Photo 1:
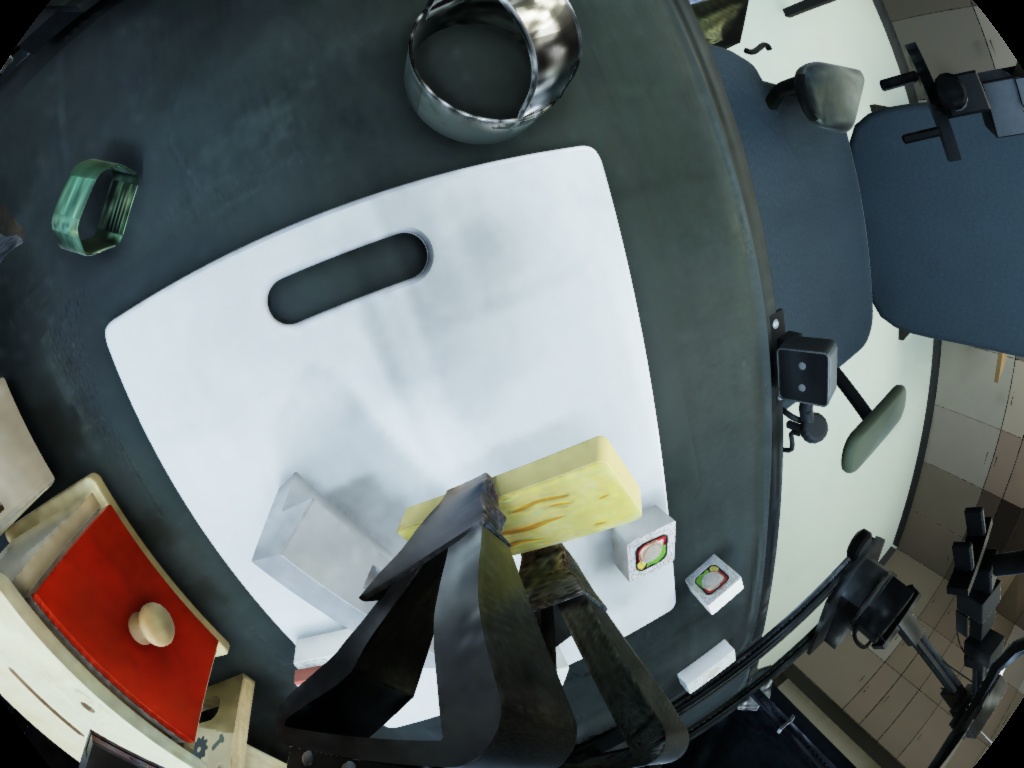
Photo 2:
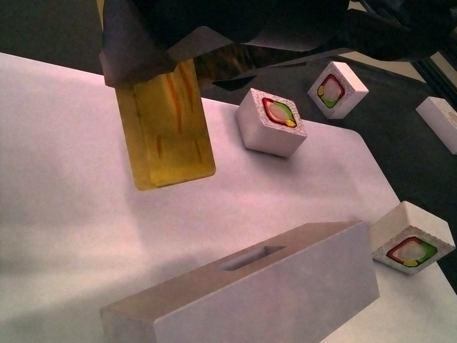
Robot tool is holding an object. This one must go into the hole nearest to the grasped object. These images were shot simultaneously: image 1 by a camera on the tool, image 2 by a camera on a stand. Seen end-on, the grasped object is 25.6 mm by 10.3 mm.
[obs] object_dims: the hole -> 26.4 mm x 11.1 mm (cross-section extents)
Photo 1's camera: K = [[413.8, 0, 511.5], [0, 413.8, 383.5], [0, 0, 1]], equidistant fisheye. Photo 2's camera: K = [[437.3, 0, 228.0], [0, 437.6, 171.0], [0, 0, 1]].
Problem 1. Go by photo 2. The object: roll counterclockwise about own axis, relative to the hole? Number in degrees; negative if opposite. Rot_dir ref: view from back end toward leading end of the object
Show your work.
Across its leading end, its midline runs from (145, 191) to (207, 177)
Matched to the hole, that would run from (145, 190) to (207, 177)
So it's rolled about 1° clockwise
=> -1
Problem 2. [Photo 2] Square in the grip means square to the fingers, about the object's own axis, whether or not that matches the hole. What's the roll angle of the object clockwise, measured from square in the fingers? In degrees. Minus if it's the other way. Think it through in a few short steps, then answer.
Across its leading end, its midline runs from (145, 191) to (207, 177)
Square in the fingers, that would run from (147, 190) to (205, 177)
So it's rolled about 5° clockwise
=> 5
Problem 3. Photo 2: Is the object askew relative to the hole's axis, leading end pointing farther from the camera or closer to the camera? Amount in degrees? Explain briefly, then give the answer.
If it were straight, the object would be seen about 88° from end-on
It's seen about 89° from end-on
Its back end leans 89 - 88 = 1° farther from the camera, so its leading end points closer to the camera
=> closer, 1°
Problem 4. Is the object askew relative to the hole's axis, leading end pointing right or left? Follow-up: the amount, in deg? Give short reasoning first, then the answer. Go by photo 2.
Leading end at (178, 183)
30 mm back along its center line: (159, 92)
If it were straight, that would be at (159, 91)
The difference has a component of 0.5 px left
At about 3.14 px/mm, that's 0.5 / 3.14 = 0.2 mm
Its back end leans asin(0.2 / 30) = 0° that way
=> 0°
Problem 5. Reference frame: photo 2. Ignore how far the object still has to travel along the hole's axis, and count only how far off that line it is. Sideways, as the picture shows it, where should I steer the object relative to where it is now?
Further right
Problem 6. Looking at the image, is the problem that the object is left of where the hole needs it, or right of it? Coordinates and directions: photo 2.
It's left of it.
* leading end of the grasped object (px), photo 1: (423, 540)
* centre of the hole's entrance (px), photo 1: (392, 593)
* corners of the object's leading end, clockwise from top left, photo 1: (404, 508), (450, 548), (442, 570), (394, 531)
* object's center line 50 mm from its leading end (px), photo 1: (543, 505)
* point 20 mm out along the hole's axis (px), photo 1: (425, 588)
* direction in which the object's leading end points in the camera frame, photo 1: [-0.81, 0.41, 0.43]
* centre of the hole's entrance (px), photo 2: (250, 257)
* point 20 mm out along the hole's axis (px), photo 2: (237, 197)
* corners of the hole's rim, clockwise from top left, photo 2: (208, 269), (264, 246), (288, 246), (233, 271)
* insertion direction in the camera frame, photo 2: [0.20, 0.98, 0.02]
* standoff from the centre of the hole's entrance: 28.2 mm
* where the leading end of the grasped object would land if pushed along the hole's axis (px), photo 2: (195, 269)
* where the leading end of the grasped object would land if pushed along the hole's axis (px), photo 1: (376, 551)
